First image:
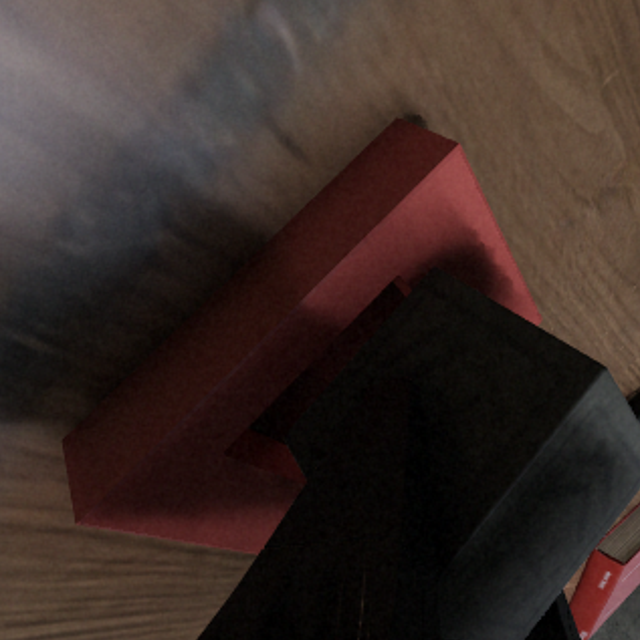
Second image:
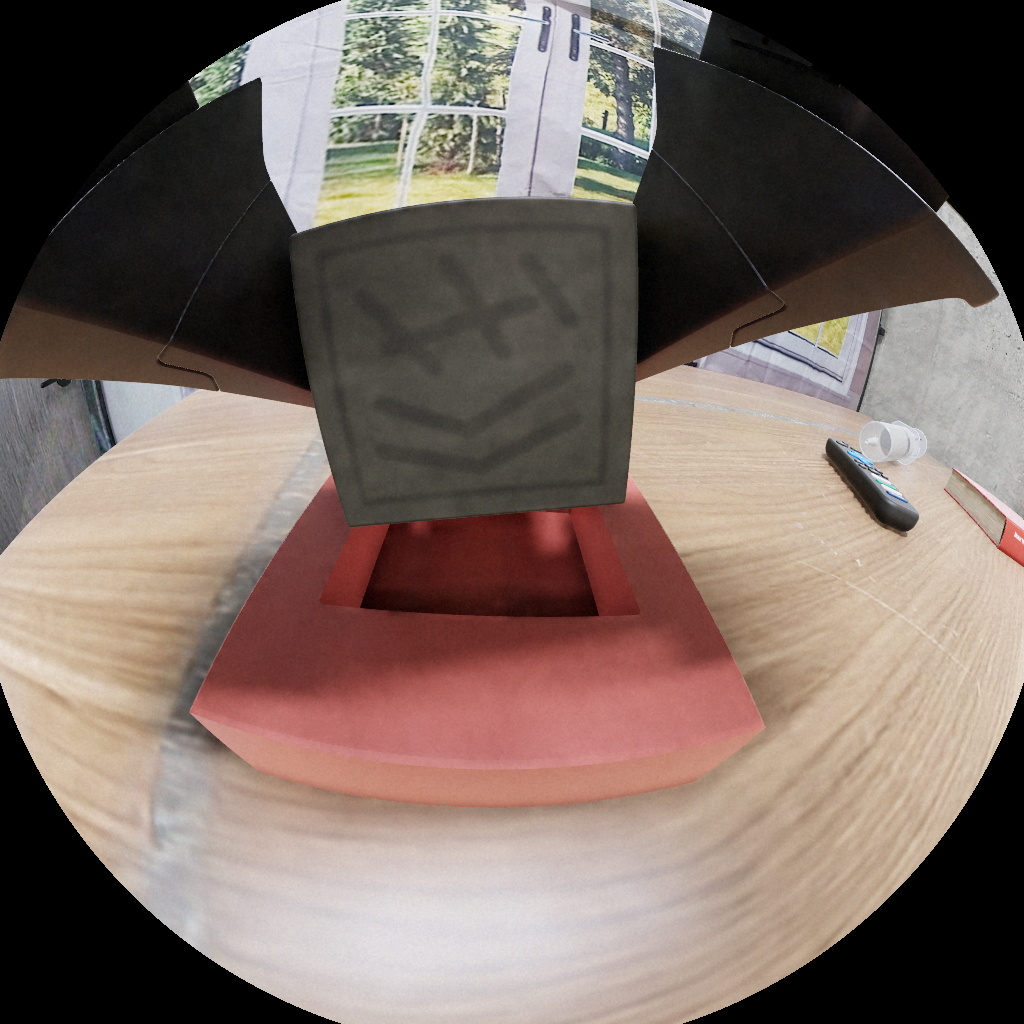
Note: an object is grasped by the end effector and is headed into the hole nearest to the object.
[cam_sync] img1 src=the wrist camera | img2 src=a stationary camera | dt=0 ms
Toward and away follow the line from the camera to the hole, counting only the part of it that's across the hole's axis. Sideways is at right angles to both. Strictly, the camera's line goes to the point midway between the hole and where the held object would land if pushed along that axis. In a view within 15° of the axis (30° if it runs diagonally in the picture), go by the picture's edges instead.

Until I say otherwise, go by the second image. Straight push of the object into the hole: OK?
Not yet. Swing the object's rear end 7 degrees right, pivoting on its leading end. Twist it 2 degrees clockwise, as seen from its rear end. Shift the object 11.3 mm to the near side. Then push it straight in.
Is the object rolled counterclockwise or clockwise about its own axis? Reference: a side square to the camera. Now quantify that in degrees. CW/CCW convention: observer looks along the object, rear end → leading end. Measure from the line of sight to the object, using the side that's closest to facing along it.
clockwise, 1 degree
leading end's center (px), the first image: [414, 391]
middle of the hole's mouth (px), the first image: [369, 401]
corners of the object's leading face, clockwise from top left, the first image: [433, 263], [513, 357], [398, 494], [280, 437]
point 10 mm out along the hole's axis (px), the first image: [388, 423]
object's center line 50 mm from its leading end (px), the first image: [548, 522]
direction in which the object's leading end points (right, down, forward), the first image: [-0.56, -0.38, 0.74]
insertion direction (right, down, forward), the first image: [-0.60, -0.47, 0.65]
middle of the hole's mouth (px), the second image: [482, 513]
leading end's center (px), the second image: [483, 455]
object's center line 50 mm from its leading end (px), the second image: [465, 242]
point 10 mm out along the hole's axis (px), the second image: [484, 474]
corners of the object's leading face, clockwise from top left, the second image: [400, 429], [564, 415], [626, 505], [347, 529]
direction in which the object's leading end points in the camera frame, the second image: [0.05, 0.85, 0.53]
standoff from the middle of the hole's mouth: 9.3 mm
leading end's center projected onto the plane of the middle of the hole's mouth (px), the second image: [481, 488]
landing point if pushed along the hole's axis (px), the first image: [395, 372]
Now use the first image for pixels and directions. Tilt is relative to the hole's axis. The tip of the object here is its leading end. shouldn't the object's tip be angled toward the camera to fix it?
yes
